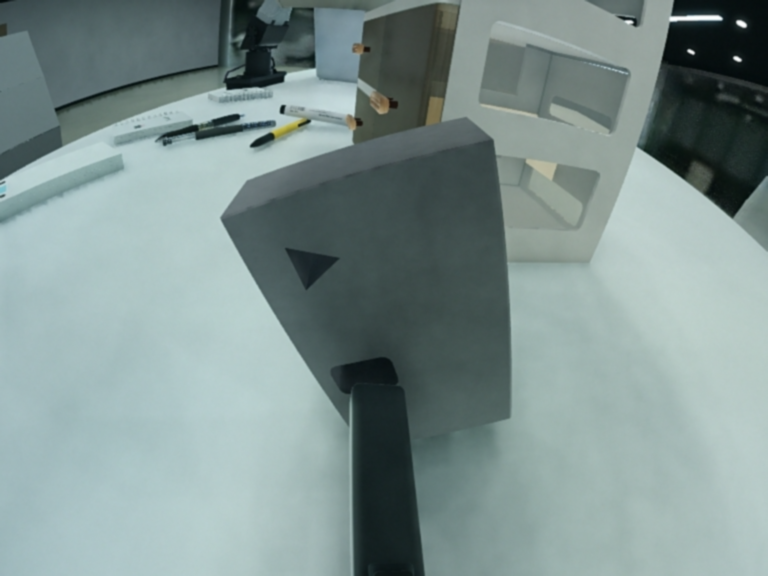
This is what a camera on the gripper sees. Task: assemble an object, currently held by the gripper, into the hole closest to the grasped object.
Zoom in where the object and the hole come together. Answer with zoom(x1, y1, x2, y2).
zoom(200, 290, 480, 570)
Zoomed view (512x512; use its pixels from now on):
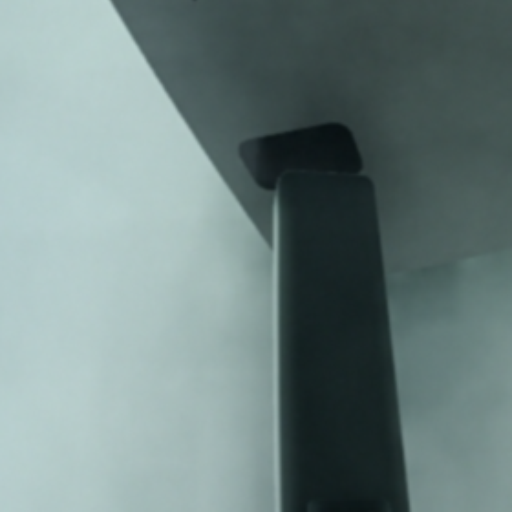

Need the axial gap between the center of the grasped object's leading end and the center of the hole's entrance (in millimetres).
3 mm

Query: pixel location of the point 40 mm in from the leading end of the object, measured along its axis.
(338, 474)

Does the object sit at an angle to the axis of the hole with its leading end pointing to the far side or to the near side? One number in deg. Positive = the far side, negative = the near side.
1

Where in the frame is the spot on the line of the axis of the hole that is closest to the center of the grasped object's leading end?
(301, 178)

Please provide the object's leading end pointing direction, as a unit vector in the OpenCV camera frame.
[-0.05, -0.60, 0.80]

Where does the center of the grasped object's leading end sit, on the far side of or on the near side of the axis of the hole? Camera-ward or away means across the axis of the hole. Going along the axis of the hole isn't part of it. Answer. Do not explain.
Far side

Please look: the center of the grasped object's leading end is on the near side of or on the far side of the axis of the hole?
Far side

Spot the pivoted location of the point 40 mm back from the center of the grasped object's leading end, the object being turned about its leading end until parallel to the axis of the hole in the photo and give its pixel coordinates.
(335, 475)

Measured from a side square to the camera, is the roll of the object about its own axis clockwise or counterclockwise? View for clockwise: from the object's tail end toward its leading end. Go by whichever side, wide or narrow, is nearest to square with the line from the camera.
Clockwise

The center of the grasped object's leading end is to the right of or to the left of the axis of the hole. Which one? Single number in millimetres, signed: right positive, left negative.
3

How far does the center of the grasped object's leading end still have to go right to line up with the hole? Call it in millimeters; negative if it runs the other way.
-3

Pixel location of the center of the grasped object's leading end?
(322, 186)

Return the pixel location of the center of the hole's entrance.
(301, 158)

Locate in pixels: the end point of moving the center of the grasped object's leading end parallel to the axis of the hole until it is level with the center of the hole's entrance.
(322, 166)

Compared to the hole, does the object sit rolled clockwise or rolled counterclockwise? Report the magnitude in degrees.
Clockwise, 23°
